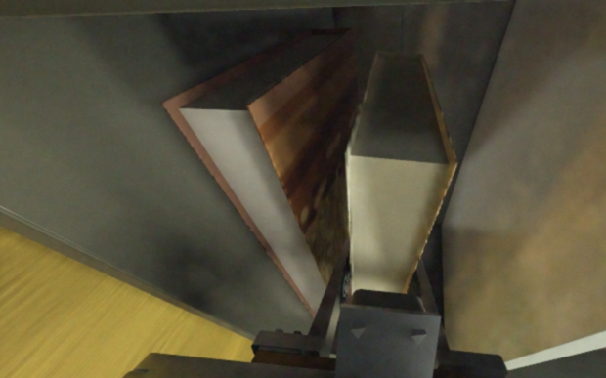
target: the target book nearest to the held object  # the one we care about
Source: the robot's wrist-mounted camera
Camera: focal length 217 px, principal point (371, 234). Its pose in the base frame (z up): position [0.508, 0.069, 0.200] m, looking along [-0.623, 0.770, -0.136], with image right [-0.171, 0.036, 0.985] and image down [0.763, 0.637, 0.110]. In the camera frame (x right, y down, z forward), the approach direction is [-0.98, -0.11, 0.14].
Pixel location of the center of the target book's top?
(348, 209)
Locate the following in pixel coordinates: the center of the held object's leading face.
(363, 217)
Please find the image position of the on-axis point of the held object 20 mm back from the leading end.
(382, 219)
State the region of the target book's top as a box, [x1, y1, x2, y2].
[250, 27, 368, 327]
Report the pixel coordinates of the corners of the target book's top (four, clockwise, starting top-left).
(250, 104), (353, 27), (368, 230), (345, 327)
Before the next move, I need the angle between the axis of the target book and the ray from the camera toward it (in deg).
75.5
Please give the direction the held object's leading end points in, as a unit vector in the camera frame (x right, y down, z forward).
[-1.00, -0.10, 0.01]
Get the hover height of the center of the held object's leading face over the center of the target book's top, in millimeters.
19.1
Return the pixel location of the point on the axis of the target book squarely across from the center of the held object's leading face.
(365, 211)
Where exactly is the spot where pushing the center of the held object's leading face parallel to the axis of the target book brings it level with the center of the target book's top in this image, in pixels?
(345, 215)
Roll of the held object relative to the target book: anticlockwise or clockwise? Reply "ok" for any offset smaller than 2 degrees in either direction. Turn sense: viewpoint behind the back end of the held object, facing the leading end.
ok
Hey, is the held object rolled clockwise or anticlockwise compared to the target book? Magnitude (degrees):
1.0 degrees clockwise
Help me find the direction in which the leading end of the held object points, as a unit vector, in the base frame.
[0.09, -0.09, -0.99]
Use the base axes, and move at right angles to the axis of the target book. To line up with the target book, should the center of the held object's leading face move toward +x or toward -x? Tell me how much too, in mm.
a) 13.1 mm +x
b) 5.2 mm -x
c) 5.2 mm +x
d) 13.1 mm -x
d
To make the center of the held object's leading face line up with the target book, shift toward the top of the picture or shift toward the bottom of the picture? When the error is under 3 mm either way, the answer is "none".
up
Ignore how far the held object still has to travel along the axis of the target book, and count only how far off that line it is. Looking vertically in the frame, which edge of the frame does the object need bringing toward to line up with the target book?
The top edge
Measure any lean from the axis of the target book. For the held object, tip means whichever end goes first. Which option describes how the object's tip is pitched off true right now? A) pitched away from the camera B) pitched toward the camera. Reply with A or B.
B
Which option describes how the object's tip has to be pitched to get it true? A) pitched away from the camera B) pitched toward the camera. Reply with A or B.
A
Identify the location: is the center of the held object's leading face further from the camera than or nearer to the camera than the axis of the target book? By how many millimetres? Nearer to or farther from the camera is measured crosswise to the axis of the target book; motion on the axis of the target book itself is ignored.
Can't tell exactly from this view: somewhere between 25.0 mm nearer and 7.0 mm nearer. A closer look or another angle would help.
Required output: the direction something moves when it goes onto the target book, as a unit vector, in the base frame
[0.00, 0.00, -1.00]
